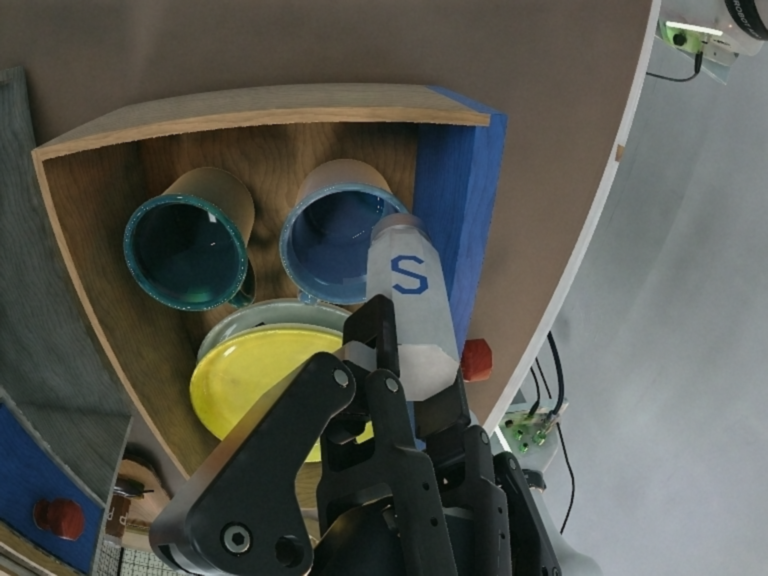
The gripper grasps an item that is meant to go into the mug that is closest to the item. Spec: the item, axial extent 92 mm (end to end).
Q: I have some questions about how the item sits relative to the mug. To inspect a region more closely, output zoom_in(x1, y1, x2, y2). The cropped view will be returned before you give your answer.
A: zoom_in(200, 90, 630, 520)
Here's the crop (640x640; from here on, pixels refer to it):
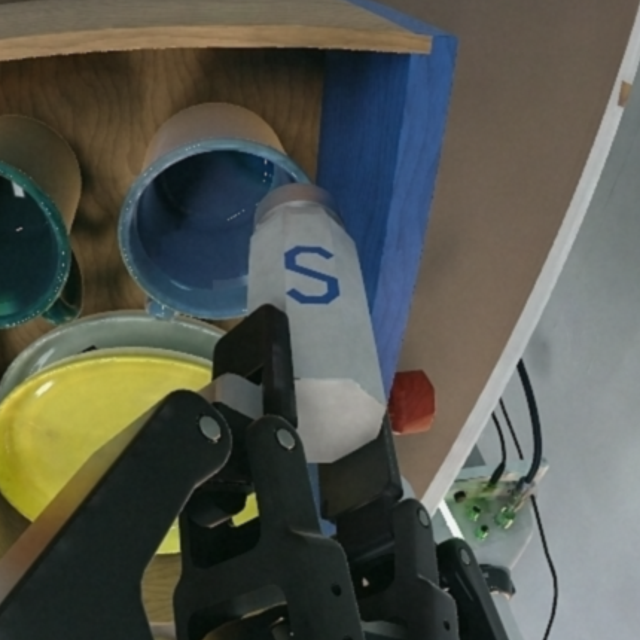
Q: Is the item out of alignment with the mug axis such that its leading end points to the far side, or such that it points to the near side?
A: Near side
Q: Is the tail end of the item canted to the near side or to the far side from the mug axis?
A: Far side
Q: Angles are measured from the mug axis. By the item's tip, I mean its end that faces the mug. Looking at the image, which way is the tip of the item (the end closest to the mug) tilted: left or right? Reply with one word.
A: right
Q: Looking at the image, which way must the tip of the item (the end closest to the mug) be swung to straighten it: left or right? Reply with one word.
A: left
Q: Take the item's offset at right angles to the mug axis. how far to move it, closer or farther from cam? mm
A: farther, 2.0 mm
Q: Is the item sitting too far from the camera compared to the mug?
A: No
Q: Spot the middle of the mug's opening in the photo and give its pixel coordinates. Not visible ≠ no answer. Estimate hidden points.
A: (222, 238)
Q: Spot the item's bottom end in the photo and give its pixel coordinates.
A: (298, 218)
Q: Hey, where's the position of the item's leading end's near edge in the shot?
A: (290, 182)
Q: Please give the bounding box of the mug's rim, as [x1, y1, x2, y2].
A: [128, 149, 315, 313]
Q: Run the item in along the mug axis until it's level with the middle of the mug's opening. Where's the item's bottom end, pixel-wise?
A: (296, 215)
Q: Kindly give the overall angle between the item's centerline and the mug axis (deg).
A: 9 degrees
